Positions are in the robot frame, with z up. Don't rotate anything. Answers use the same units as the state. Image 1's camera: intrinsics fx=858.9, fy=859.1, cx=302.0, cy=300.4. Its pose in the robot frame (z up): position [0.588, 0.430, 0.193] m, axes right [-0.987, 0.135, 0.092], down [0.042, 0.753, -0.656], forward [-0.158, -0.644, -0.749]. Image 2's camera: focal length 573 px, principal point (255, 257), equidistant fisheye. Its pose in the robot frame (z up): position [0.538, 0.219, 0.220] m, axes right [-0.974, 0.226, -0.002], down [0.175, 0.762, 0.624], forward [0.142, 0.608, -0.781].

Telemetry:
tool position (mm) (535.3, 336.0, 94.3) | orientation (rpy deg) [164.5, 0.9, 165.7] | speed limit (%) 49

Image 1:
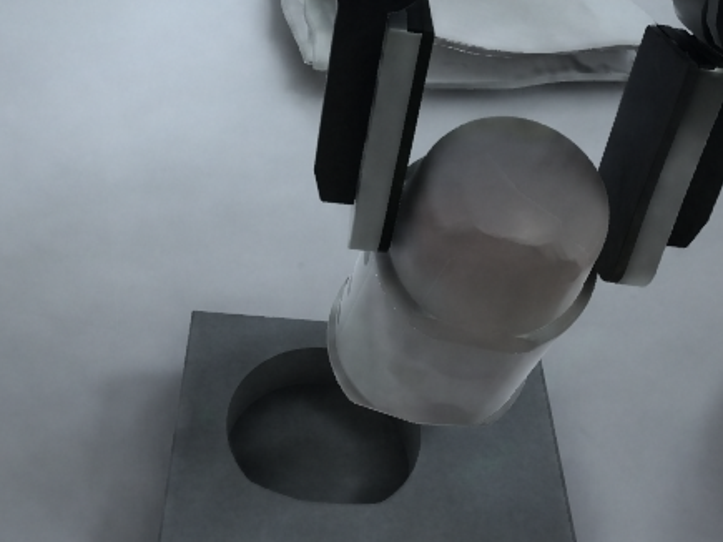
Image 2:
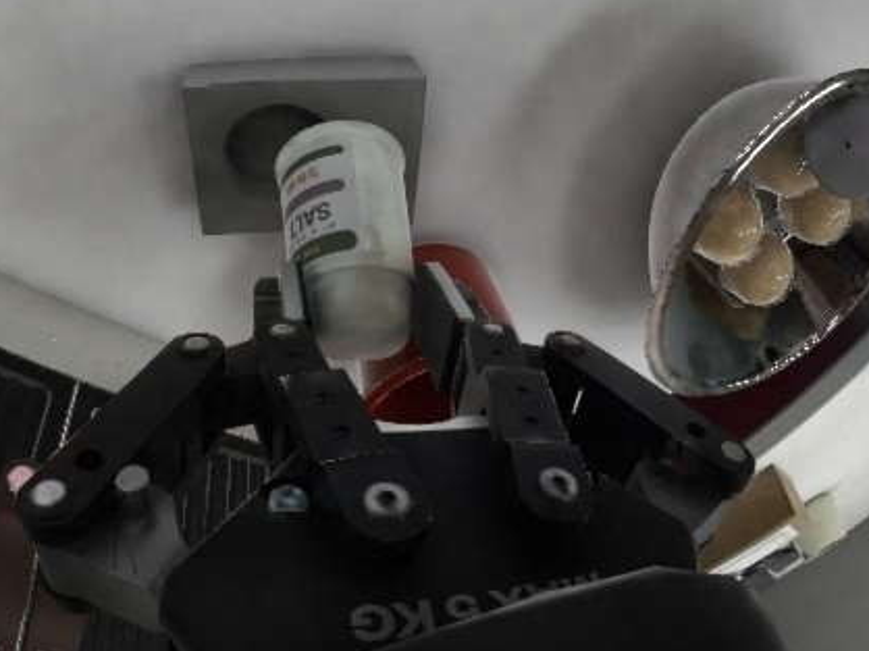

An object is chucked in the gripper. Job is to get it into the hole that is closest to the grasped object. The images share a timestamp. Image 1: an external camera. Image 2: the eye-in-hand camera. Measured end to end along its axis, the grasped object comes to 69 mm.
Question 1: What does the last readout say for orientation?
[164.5, 0.9, 165.7]
